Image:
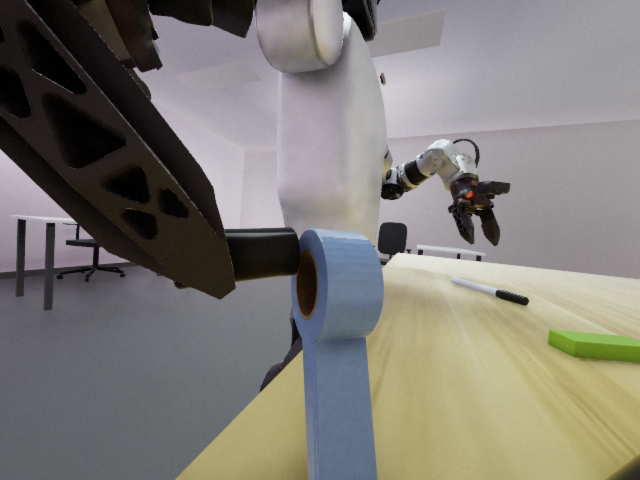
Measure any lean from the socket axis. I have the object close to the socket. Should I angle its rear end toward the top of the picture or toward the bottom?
Top
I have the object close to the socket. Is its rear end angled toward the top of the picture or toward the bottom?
Bottom
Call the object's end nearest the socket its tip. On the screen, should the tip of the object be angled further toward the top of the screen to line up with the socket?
No
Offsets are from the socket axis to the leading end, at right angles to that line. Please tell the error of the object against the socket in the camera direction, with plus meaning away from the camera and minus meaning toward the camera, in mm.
+8 mm
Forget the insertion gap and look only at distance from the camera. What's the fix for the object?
Move it toward the camera.
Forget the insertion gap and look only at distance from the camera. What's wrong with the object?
Too far from the camera.
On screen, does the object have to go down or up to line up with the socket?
Down
